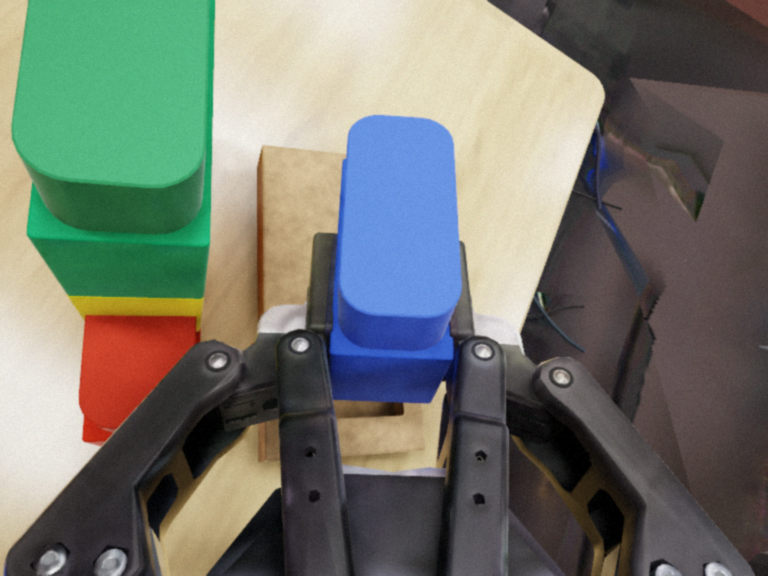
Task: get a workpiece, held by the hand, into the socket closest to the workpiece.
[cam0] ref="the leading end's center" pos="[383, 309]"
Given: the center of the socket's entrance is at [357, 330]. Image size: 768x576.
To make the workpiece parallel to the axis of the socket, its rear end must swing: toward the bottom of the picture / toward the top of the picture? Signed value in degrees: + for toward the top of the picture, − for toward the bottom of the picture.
-10
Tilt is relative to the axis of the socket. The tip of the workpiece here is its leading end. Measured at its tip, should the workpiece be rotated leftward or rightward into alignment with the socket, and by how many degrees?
Leftward, 14°
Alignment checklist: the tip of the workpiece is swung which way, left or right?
right
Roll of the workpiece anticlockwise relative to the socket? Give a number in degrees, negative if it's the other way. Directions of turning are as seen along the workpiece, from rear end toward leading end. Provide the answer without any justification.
-7
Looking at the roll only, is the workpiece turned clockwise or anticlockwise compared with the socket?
Clockwise
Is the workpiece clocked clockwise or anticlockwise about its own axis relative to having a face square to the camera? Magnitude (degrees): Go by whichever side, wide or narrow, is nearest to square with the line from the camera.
Anticlockwise, 8 deg
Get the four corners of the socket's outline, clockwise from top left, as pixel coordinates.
[311, 248], [391, 252], [404, 415], [317, 419]
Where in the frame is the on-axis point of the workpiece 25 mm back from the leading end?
[389, 272]
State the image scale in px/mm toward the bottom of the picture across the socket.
2.5
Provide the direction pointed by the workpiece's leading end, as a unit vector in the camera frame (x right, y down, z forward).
[-0.08, 0.47, 0.88]
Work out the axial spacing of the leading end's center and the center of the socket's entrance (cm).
3.0 cm
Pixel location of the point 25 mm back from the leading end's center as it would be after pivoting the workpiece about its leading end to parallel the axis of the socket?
[410, 287]
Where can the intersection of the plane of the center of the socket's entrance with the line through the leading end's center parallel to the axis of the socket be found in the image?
[358, 329]
